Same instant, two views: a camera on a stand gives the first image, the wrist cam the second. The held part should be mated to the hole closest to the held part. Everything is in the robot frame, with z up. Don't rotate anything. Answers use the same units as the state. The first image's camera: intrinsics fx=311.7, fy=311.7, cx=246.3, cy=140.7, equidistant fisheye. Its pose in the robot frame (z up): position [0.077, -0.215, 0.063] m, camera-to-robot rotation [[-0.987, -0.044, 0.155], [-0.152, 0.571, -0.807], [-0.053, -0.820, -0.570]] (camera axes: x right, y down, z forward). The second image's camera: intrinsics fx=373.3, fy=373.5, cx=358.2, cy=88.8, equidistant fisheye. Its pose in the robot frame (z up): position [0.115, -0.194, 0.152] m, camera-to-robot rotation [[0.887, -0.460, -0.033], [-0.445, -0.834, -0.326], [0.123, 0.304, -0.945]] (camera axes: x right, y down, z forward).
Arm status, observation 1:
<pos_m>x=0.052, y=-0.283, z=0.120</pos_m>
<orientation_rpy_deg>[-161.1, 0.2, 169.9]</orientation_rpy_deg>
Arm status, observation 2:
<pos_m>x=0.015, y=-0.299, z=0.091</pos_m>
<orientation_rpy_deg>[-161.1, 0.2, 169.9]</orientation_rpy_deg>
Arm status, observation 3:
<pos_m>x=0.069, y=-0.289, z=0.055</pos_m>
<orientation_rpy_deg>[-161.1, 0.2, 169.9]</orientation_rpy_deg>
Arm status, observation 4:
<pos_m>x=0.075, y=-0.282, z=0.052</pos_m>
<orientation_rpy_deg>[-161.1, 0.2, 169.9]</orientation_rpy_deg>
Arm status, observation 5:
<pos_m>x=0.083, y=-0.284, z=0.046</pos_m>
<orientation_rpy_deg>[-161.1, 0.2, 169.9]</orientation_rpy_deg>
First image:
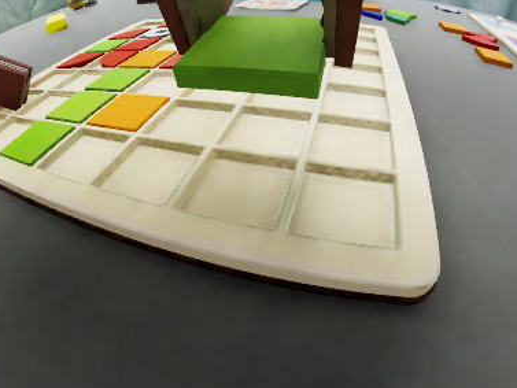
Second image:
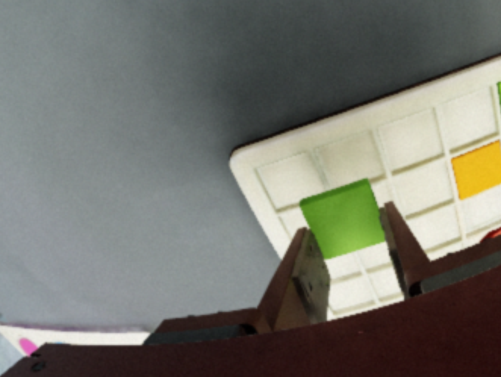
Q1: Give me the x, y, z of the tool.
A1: x=0.083, y=-0.284, z=0.046
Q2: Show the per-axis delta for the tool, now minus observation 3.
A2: x=0.014, y=0.005, z=-0.009
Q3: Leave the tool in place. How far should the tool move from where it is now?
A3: x=0.000, y=0.000, z=0.000
